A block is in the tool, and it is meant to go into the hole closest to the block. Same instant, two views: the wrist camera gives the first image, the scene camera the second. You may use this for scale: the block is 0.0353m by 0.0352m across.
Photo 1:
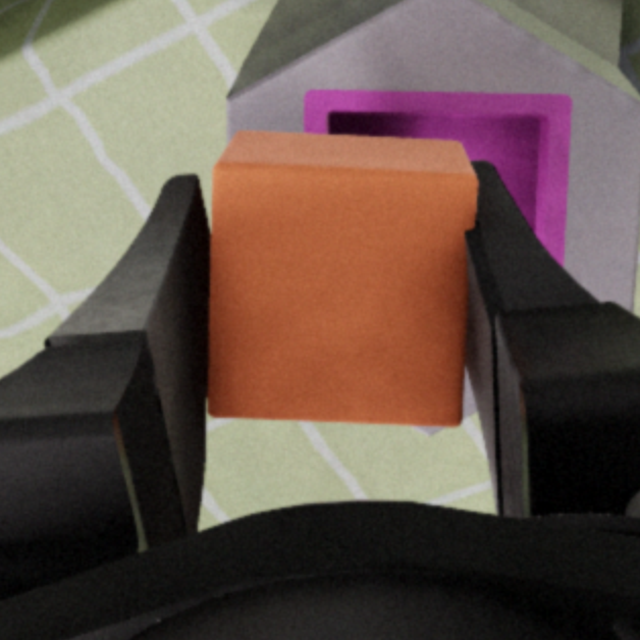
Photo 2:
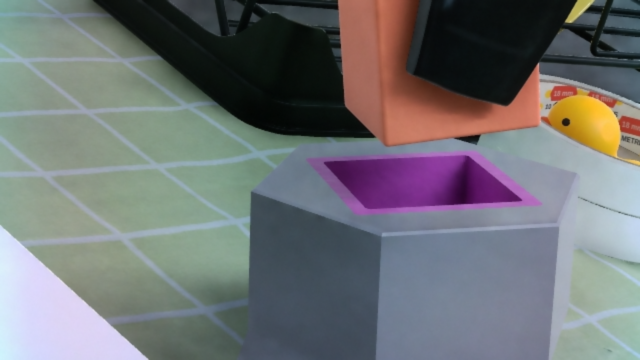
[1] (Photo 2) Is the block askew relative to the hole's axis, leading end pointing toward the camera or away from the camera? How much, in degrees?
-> away, 1.5°
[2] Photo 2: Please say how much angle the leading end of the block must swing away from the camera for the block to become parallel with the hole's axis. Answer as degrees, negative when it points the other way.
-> -1.5
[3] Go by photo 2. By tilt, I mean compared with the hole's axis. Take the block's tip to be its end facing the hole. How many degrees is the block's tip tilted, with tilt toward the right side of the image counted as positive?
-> 5.8°
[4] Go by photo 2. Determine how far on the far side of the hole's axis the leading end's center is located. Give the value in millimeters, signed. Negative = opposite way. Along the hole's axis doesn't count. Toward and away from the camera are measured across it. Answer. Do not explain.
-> -14.6
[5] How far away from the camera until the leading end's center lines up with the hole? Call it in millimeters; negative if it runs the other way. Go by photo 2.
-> 14.6
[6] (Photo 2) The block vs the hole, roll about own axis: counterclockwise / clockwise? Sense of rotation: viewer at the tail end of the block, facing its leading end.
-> clockwise
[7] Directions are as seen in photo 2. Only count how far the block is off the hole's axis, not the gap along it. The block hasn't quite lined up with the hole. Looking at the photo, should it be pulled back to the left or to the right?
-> It should be pulled back to the left.
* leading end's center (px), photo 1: (344,245)
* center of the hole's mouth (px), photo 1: (435,220)
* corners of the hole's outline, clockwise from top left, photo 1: (325,110), (551,115), (539,325), (324,322)
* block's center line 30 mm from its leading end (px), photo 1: (342,289)
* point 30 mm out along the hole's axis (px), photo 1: (442,277)
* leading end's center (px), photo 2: (439,117)
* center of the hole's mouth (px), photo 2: (420,180)
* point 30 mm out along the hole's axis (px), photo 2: (426,55)
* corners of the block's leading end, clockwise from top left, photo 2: (343,107), (488,88), (542,127), (384,149)
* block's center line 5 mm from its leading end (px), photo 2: (438,95)
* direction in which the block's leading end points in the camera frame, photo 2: [0.07, 0.95, 0.31]
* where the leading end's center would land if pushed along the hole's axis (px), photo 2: (434,200)
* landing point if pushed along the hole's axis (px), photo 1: (347,211)
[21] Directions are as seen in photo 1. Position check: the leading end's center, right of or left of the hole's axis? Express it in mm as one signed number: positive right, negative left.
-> -14.9
